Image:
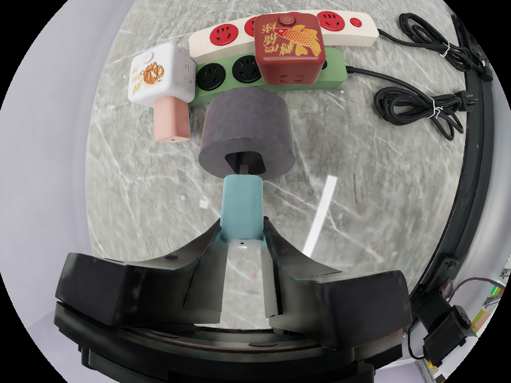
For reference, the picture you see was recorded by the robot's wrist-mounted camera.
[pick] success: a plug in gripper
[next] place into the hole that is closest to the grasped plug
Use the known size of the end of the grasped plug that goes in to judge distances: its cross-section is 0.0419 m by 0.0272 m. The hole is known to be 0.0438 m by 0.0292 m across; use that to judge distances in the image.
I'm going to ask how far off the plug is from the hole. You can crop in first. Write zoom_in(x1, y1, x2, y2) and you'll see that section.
zoom_in(160, 100, 310, 250)
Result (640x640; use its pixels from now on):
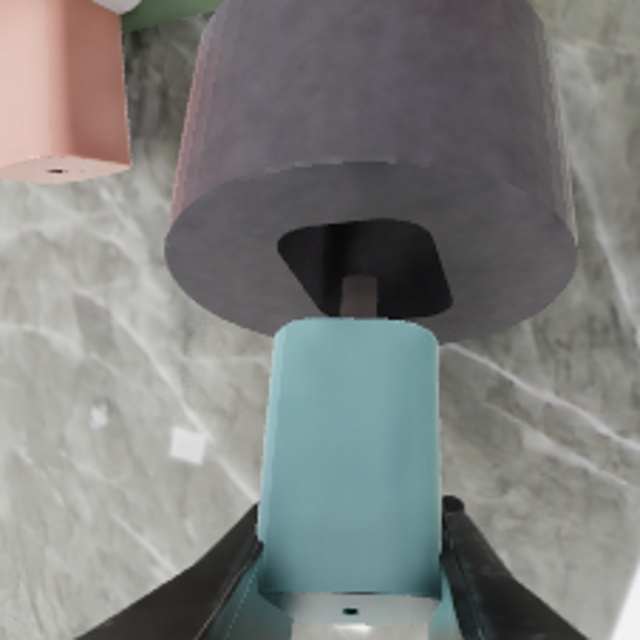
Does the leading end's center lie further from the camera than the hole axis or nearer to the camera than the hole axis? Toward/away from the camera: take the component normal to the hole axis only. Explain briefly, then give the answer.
Leading end at x=360, y=294, hole at x=370, y=277
Gap along the axis ≈ 6.5 mm
Pushed straight in, it lands at x=361, y=263
Its miss has a component of 13.3 px nearer to the camera
Scale that way ≈ 2.31 px/mm
Offset = 13.3 / 2.31 = 5.8 mm
Answer: Nearer
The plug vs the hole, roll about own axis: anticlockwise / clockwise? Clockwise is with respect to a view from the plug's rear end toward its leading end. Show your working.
Across its leading end, its midline runs from x=344, y=294 to x=377, y=294
Matched to the hole, that would run from x=344, y=295 to x=377, y=292
So it's rolled about 13° clockwise
Answer: Clockwise
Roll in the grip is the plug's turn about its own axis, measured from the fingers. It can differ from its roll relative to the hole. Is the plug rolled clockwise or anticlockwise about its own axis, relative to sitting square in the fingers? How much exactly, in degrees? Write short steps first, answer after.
Across its leading end, its midline runs from x=344, y=294 to x=377, y=294
Square in the fingers, that would run from x=344, y=294 to x=377, y=294
So it's rolled about 0°
Answer: 0 deg
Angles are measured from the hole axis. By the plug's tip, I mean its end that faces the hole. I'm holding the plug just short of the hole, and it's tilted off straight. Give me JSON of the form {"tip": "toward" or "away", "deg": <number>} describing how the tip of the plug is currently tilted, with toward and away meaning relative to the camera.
{"tip": "away", "deg": 5}
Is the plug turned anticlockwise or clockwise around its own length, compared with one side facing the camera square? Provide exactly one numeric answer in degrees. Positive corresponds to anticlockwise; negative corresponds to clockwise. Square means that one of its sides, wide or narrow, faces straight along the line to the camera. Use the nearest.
+2
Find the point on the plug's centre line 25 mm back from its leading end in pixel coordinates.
x=355, y=419
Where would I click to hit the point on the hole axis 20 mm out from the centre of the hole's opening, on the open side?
x=368, y=372
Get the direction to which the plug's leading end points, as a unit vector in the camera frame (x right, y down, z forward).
[0.01, -0.92, 0.39]
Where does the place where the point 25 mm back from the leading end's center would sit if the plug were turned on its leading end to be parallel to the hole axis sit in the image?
x=358, y=423
